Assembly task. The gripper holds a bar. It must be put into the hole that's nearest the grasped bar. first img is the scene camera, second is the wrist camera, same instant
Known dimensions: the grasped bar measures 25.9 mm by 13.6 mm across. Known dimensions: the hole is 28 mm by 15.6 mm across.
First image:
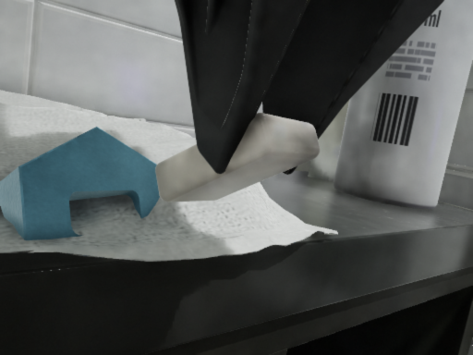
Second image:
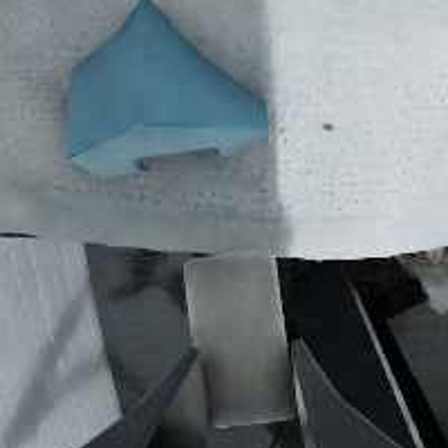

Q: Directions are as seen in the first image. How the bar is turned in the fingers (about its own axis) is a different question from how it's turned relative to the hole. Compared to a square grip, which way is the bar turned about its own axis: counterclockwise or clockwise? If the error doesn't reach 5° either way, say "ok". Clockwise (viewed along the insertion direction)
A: ok

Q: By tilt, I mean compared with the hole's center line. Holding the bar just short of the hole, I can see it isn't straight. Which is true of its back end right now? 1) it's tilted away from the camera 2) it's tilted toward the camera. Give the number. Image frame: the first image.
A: 1

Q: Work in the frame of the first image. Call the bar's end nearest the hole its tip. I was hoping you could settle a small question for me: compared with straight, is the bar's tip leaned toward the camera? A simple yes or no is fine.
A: Yes

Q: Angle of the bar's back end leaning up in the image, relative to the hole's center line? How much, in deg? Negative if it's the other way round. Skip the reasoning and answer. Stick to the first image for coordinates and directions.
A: 2

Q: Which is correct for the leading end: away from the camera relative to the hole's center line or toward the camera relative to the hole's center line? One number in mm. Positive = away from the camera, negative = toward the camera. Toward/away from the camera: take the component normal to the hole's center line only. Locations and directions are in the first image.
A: 13.8

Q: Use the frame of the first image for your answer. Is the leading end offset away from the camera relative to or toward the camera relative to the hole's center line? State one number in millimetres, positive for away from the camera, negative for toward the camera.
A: 13.8
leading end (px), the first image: (184, 183)
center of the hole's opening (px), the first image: (107, 211)
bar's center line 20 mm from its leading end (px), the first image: (223, 166)
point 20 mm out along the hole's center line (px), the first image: (135, 200)
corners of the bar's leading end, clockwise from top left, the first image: (151, 165), (207, 168), (214, 201), (157, 202)
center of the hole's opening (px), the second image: (176, 160)
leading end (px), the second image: (229, 255)
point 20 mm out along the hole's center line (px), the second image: (181, 225)
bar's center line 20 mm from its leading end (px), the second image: (238, 325)
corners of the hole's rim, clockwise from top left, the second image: (125, 159), (218, 147), (225, 161), (141, 172)
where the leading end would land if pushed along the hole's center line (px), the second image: (218, 151)
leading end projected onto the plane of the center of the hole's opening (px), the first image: (138, 201)

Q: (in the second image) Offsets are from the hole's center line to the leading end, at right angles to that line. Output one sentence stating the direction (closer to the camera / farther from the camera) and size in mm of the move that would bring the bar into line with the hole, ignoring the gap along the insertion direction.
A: Move it 5.2 mm farther from the camera.
